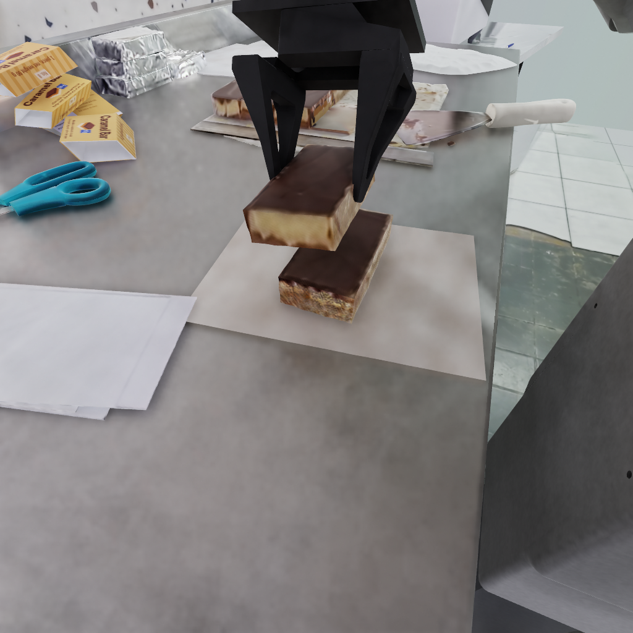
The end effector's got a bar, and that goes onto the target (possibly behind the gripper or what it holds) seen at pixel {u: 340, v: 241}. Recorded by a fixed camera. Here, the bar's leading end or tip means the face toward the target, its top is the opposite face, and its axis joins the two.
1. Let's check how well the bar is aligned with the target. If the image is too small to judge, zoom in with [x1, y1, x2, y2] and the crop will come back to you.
[120, 70, 430, 380]
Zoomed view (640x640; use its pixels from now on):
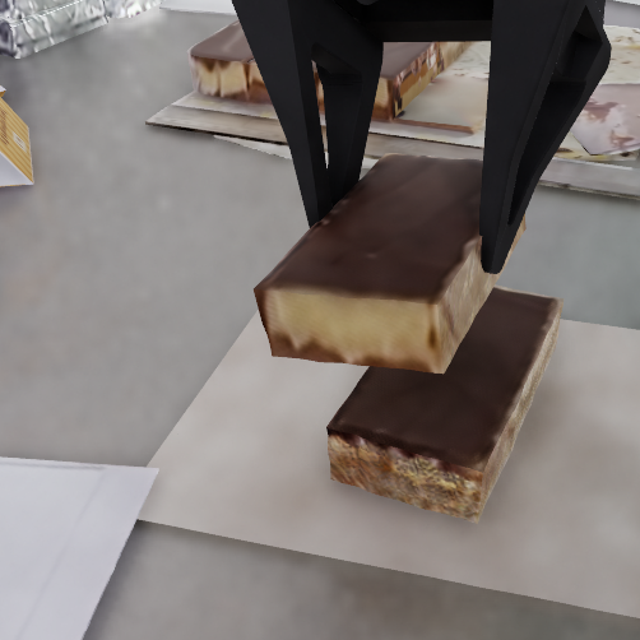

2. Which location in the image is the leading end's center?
(410, 284)

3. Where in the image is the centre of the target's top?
(455, 354)

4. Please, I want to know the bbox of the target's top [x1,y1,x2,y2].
[322, 270, 563, 468]

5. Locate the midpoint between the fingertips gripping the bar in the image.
(406, 262)

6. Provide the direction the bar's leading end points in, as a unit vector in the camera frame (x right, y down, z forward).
[0.11, 0.70, 0.71]

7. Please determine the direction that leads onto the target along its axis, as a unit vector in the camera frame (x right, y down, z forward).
[-0.01, 0.70, 0.72]

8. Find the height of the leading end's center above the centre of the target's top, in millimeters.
26.7 mm

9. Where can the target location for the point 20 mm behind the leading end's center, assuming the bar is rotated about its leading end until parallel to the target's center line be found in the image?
(411, 228)

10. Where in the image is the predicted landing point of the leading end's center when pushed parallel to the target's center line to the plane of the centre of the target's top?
(409, 350)
